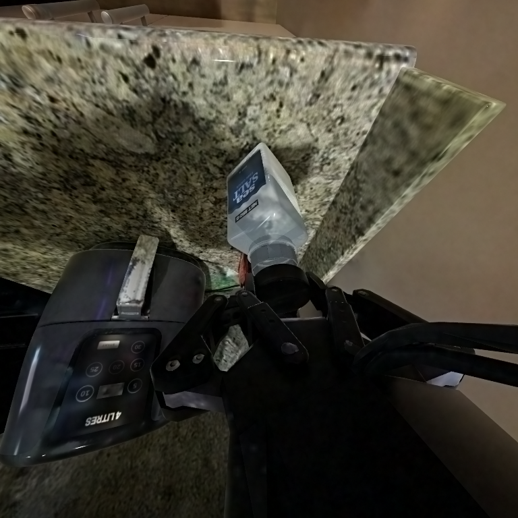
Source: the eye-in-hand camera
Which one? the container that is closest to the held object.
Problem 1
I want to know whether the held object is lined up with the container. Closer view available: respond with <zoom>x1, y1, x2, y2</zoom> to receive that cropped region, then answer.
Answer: <zoom>230, 220, 330, 320</zoom>
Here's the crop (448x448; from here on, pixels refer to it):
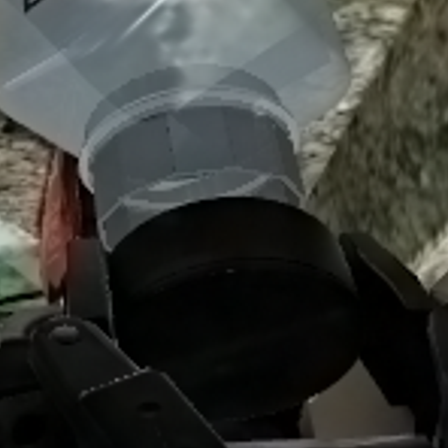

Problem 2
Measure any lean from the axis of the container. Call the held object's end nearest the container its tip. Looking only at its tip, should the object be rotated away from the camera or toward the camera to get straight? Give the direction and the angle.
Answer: Toward the camera, 16°

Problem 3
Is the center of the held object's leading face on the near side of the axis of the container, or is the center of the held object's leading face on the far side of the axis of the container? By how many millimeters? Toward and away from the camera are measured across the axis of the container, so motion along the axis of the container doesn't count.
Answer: 0.0 mm

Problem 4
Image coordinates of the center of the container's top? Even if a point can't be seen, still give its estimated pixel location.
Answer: (201, 223)

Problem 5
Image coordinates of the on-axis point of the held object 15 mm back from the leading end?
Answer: (231, 339)

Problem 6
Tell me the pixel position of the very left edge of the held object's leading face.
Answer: (100, 302)

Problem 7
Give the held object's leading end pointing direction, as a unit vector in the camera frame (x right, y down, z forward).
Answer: [-0.06, -0.68, 0.73]

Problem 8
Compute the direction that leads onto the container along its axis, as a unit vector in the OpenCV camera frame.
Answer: [-0.10, -0.85, 0.52]

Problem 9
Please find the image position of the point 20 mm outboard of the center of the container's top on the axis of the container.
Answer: (215, 303)

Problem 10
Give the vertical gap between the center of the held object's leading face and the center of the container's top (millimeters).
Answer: 15.3 mm

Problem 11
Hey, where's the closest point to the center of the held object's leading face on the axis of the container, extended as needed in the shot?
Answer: (212, 284)

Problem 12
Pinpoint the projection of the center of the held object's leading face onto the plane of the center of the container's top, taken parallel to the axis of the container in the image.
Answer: (210, 222)

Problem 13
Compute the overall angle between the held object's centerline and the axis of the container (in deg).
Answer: 16°
